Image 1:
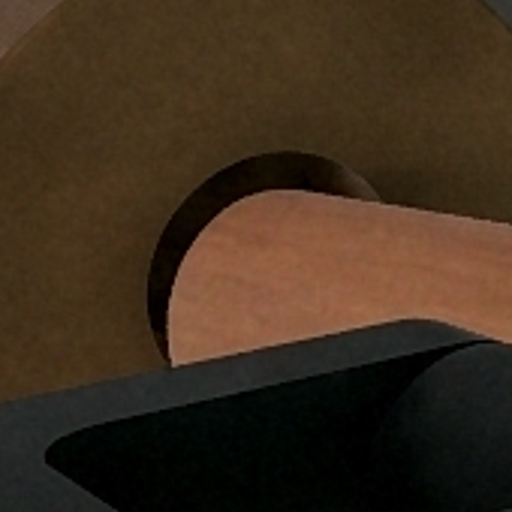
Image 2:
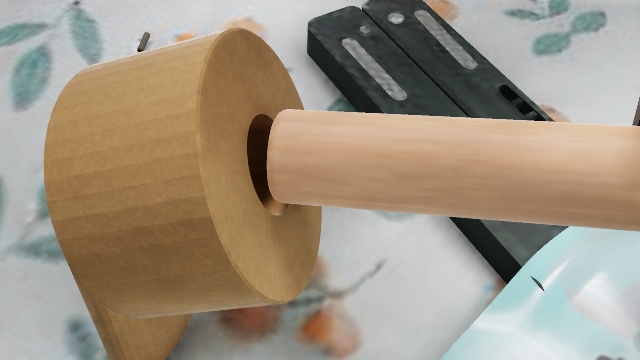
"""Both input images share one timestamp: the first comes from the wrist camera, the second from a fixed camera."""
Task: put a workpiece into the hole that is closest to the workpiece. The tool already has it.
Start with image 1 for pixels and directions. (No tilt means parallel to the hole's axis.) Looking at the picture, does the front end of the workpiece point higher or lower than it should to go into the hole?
lower
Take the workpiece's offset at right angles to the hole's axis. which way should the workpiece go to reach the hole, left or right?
right
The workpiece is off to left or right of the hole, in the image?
Left
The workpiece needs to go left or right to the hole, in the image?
Right
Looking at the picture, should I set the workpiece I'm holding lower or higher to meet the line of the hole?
higher
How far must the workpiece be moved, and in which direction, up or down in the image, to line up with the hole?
1.6 mm up
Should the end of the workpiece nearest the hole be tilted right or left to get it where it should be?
right
